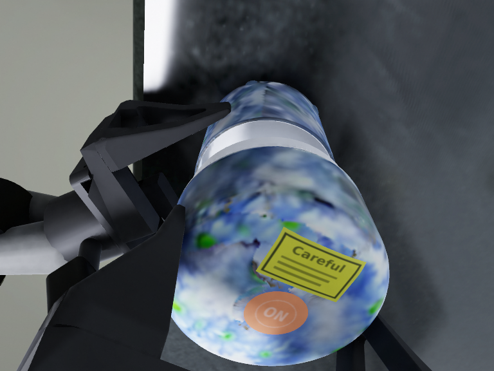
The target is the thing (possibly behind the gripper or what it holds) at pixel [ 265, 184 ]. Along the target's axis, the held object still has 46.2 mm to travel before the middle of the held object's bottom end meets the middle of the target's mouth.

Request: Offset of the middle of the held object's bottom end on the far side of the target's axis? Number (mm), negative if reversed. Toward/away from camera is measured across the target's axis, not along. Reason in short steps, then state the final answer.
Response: Leading end at (268, 212), target at (265, 184)
Gap along the axis ≈ 46.2 mm
Pushed straight in, it lands at (266, 165)
Its miss has a component of 19.3 px nearer to the camera
Scale that way ≈ 1.4 px/mm
Offset = 19.3 / 1.4 = 13.8 mm
Final answer: -13.8
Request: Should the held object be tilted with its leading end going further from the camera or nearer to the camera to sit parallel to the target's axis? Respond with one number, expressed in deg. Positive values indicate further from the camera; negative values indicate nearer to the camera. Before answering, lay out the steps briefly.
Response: If it were straight, the held object would be seen about 37° from end-on
It's seen about 36° from end-on
Its rear end leans 37 - 36 = 1° nearer to the camera, so its leading end points further from the camera
Final answer: -1
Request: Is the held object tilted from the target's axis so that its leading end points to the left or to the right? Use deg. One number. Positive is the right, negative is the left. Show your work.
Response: Leading end at (268, 212)
50 mm back along its center line: (273, 289)
If it were straight, that would be at (269, 291)
The difference has a component of 4.0 px to the right
At about 2.62 px/mm, that's 4.0 / 2.62 = 1.5 mm
Its rear end leans asin(1.5 / 50) = 2° that way, so its leading end points to the left
Final answer: -2
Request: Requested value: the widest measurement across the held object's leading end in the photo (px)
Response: 167
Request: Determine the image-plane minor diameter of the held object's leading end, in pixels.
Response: 135
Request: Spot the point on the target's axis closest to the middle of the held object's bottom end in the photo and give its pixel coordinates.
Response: (266, 233)
